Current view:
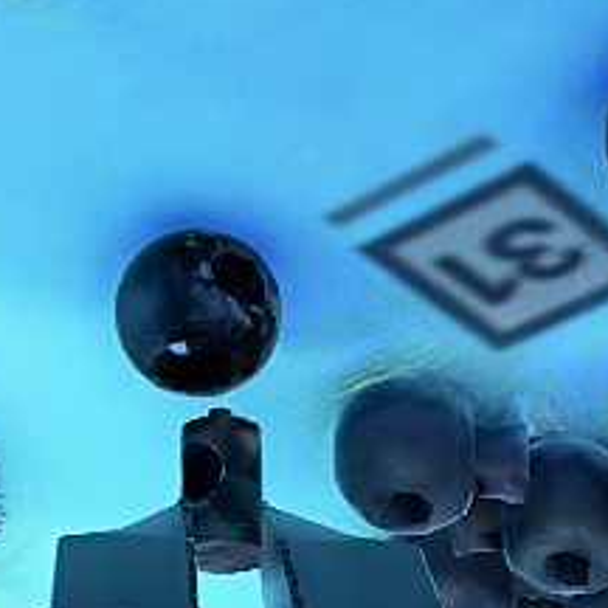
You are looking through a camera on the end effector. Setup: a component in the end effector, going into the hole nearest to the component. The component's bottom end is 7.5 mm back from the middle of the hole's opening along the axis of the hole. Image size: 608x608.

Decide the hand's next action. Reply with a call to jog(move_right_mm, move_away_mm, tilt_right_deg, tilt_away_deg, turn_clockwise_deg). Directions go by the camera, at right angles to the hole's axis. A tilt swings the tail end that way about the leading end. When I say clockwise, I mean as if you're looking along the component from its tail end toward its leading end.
jog(-2.6, 3.2, -2, -9, 0)
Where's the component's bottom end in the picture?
(220, 411)
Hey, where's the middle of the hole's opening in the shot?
(196, 366)
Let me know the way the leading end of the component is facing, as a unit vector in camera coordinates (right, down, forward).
[0.03, -0.81, 0.58]
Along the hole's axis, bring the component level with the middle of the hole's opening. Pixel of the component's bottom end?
(221, 350)
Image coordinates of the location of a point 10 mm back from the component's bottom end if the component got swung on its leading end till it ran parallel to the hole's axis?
(218, 497)
